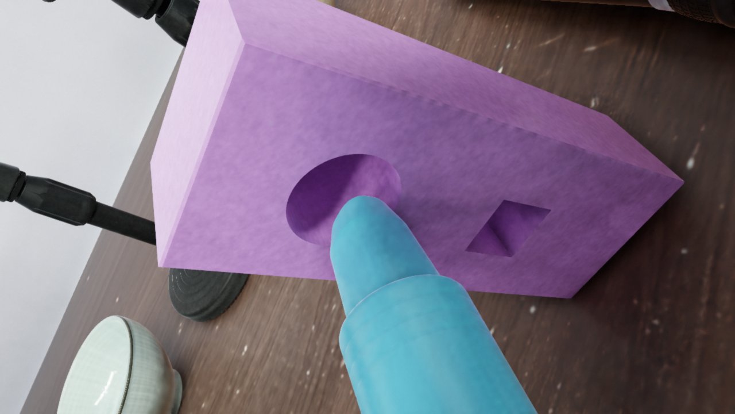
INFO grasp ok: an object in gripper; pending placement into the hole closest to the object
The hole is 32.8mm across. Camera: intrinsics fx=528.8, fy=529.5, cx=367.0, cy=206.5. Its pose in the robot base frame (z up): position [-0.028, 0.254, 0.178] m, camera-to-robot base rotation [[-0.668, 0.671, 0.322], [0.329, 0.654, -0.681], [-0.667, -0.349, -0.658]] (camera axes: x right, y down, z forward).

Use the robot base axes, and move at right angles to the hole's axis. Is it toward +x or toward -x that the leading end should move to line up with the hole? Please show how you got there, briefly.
Move to the right ≈ -1.5 mm, along [-0.88, 0.01, -0.48]
Move away from the viewer ≈ -6.2 mm, along [0.48, 0.00, -0.88]
x: -1.5 × -0.88 + -6.2 × 0.48 = -1.7 mm
Answer: -x
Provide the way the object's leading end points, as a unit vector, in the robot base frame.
[-0.01, -1.00, -0.02]
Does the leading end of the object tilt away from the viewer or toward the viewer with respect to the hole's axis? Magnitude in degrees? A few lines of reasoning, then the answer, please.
Leading end at [357, 216]
50 mm back along its center line: [426, 372]
If it were straight, that would be at [430, 372]
The difference has a component of 1.5 px toward the viewer
At about 2.02 px/mm, that's 1.5 / 2.02 = 0.7 mm
Its back end leans asin(0.7 / 50) = 1° that way, so its leading end points away from the viewer
Answer: 1° away
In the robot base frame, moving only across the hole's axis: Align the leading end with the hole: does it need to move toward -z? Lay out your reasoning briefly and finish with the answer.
Move to the right ≈ -1.5 mm, along [-0.88, 0.01, -0.48]
Move away from the viewer ≈ -6.2 mm, along [0.48, 0.00, -0.88]
z: -1.5 × -0.48 + -6.2 × -0.88 = 6.2 mm
Answer: No
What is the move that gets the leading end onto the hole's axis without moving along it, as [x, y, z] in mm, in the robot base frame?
[-1.6, 0.0, 6.2]
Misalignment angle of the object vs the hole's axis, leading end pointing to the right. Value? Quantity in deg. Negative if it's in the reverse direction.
+1
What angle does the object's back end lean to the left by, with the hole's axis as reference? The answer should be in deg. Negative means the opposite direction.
+1
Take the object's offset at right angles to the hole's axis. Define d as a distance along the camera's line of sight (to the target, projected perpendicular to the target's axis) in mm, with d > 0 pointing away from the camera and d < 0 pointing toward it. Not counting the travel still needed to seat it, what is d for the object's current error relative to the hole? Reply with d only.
6.2
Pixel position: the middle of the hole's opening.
[345, 202]
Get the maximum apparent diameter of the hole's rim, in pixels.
120
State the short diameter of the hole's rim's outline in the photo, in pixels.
84
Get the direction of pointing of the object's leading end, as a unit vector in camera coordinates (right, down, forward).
[-0.31, -0.66, 0.69]
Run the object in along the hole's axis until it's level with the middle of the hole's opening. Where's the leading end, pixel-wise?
[356, 214]
